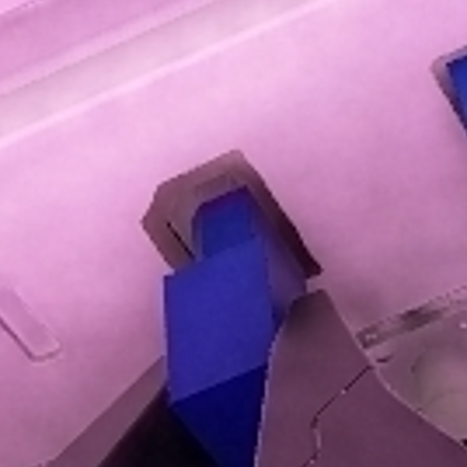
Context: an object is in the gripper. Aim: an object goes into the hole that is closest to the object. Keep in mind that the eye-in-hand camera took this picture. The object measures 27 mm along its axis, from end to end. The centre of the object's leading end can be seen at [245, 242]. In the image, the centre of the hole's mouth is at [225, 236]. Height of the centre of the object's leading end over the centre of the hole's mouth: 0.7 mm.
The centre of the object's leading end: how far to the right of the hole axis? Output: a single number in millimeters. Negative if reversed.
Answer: 2.2
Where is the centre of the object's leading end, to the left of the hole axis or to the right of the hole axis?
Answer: Right
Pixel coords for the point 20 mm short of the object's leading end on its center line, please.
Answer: [261, 385]
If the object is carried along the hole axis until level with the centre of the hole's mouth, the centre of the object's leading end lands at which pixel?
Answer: [244, 237]
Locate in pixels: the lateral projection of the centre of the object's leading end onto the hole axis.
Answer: [226, 241]
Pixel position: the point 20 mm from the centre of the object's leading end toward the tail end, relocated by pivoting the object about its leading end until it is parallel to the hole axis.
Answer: [260, 385]
